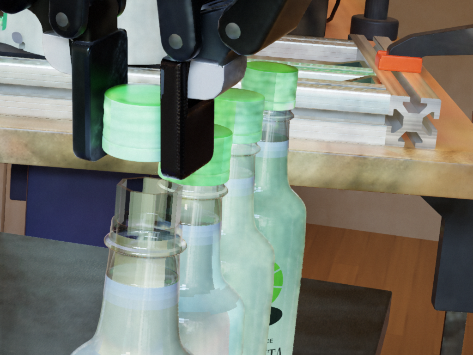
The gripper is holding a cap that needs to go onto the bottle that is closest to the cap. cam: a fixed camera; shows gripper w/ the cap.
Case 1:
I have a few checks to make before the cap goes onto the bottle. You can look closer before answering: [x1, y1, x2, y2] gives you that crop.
[70, 70, 250, 250]
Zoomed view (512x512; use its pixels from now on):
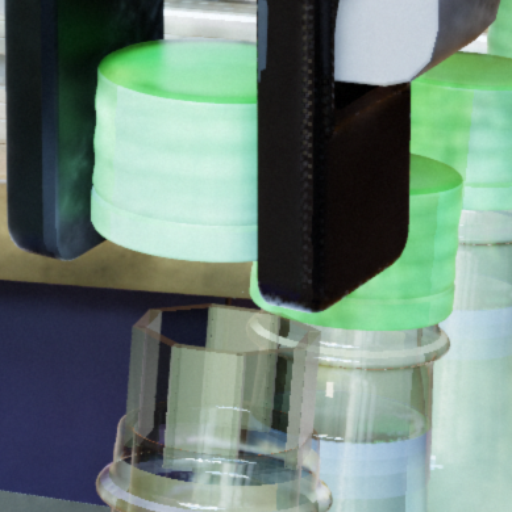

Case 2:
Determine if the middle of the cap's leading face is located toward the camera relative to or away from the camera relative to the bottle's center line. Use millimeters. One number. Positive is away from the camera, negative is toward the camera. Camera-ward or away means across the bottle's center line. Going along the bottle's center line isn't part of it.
1.3

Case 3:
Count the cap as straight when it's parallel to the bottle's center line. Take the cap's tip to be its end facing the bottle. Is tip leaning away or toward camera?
away

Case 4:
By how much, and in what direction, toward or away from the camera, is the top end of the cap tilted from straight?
4° toward the camera

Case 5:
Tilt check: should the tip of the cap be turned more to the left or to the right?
left

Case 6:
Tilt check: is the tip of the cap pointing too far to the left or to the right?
right

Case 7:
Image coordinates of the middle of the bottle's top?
[227, 329]

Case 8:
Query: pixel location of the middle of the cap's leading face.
[210, 225]

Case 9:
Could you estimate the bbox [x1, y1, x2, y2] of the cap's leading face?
[91, 190, 329, 263]

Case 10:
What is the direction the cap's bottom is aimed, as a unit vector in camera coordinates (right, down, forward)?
[-0.06, 0.95, 0.32]

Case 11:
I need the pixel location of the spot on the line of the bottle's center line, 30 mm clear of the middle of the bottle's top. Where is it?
[248, 58]

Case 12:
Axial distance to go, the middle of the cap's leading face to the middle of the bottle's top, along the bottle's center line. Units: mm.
11.0 mm

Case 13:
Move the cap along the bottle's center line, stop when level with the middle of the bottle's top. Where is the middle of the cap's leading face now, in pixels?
[202, 324]

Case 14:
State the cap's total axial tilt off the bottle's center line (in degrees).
4°

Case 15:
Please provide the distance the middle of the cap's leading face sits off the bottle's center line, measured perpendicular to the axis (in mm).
3.0 mm
